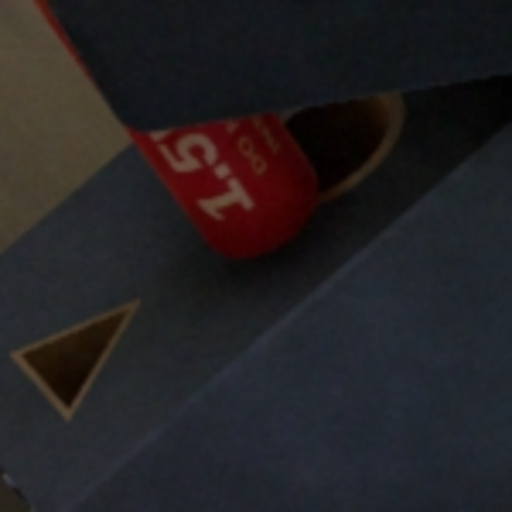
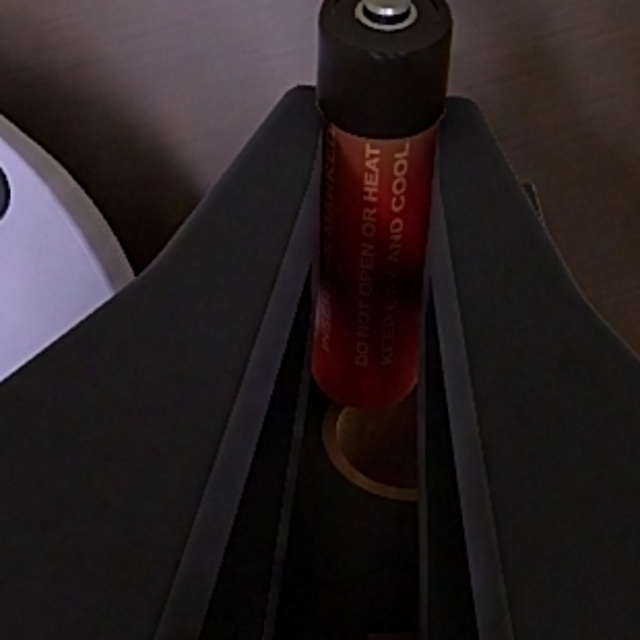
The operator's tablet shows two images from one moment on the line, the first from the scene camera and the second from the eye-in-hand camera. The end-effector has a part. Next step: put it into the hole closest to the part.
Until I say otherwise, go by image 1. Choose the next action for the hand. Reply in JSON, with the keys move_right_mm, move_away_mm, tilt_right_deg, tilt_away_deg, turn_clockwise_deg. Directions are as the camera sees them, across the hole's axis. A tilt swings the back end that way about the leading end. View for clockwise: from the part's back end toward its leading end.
{"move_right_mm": 7.0, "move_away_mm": 3.9, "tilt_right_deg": -1, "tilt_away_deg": 6, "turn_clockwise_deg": 0}
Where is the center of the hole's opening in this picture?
(323, 143)
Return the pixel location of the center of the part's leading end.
(263, 211)
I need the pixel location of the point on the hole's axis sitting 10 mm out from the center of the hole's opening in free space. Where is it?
(261, 56)
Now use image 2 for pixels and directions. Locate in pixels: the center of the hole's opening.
(402, 436)
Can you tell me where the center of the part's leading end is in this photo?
(365, 371)
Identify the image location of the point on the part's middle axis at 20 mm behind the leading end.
(373, 227)
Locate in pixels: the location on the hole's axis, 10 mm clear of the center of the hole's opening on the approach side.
(420, 370)
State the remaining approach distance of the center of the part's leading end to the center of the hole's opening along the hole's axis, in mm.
1 mm
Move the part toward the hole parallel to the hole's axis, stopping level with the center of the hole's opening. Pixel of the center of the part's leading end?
(364, 375)
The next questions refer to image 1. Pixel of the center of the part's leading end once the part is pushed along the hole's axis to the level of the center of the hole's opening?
(267, 216)
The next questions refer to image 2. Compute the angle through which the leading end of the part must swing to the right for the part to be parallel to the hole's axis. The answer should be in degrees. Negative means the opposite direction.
-6
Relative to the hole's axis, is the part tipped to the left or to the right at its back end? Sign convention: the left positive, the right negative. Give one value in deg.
6
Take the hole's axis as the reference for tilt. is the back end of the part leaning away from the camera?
no
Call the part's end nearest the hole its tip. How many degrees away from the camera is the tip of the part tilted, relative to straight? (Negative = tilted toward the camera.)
2°
